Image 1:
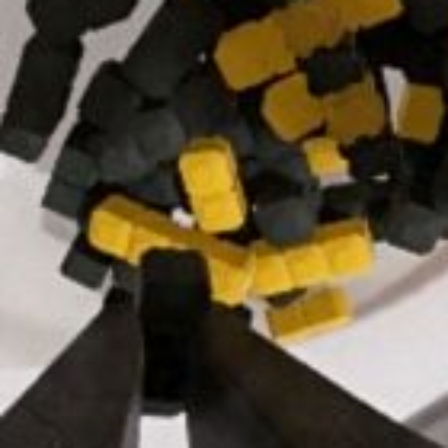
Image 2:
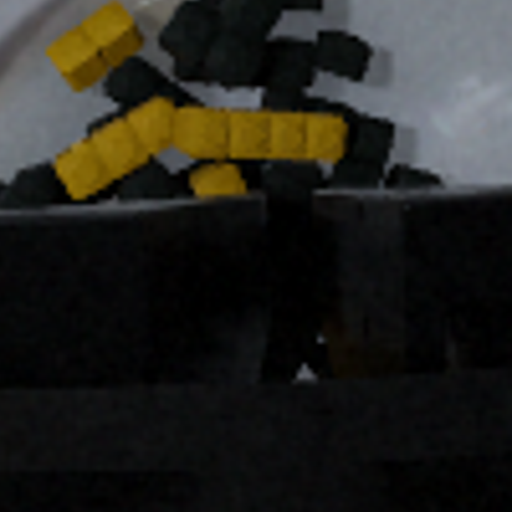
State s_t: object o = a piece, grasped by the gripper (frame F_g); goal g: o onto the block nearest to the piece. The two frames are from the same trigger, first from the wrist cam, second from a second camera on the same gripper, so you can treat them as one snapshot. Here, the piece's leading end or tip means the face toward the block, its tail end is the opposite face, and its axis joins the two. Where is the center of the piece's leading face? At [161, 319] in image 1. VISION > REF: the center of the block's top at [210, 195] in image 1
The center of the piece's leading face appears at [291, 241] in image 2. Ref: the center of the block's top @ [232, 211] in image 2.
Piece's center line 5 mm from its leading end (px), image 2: [290, 248]

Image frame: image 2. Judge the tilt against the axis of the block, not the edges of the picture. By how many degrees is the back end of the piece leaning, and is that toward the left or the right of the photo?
15°, toward the left.

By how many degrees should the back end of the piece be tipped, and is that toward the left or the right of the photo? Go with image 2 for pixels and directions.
15°, toward the right.

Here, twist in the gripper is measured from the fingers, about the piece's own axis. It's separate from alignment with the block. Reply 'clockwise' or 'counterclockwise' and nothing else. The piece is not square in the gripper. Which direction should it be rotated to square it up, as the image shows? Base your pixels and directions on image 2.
counterclockwise

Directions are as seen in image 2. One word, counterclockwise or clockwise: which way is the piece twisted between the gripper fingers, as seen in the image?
clockwise
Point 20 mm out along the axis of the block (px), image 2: [260, 233]

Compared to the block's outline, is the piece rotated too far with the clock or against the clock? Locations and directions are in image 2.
with
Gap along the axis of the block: 31 mm

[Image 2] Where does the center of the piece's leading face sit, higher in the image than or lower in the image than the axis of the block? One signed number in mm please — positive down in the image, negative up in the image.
-1

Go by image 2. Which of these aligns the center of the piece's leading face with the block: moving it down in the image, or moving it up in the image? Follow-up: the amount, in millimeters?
Down, 1 mm
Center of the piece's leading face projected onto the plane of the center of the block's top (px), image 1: [198, 197]
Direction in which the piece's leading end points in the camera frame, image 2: [0.00, 0.04, 1.00]
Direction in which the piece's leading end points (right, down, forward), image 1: [-0.04, -0.51, 0.86]
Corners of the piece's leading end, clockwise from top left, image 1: [140, 245], [209, 250], [179, 384], [118, 380]
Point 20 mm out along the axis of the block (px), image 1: [190, 268]
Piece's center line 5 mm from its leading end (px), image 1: [164, 345]
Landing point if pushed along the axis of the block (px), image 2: [243, 205]
